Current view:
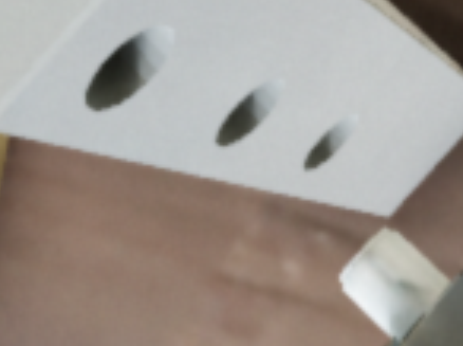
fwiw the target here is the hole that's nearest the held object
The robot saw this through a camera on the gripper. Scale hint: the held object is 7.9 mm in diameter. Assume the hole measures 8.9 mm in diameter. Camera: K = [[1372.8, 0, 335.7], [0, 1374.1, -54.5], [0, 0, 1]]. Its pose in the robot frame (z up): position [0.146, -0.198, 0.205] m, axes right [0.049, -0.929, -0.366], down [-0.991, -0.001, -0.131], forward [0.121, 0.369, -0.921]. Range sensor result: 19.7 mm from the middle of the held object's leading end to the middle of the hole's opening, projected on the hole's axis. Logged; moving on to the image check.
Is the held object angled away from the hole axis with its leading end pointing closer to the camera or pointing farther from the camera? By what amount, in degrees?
Closer, 5°
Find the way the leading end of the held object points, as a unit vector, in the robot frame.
[0.63, 0.77, 0.10]
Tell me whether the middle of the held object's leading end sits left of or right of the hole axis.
Left
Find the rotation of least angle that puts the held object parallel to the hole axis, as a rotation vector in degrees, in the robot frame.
[-4, 3, 0]
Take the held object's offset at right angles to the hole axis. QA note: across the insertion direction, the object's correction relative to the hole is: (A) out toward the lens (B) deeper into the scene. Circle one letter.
B
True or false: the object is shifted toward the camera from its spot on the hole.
True
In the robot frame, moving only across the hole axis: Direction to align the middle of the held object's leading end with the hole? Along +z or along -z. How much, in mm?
-z, 9.7 mm
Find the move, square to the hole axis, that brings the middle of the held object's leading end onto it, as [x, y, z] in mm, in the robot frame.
[-0.9, 0.7, -9.7]
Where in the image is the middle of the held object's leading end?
(363, 253)
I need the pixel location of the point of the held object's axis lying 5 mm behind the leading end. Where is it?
(405, 294)
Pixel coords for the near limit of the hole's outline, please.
(240, 101)
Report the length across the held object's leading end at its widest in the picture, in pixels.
79 px
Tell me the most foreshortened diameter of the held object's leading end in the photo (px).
9 px
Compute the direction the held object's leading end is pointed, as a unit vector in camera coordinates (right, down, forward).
[-0.72, -0.64, 0.27]
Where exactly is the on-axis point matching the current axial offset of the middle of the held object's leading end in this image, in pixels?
(391, 255)
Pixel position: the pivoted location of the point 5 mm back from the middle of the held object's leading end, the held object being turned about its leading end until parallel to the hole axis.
(403, 295)
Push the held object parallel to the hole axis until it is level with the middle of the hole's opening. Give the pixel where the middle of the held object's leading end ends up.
(213, 101)
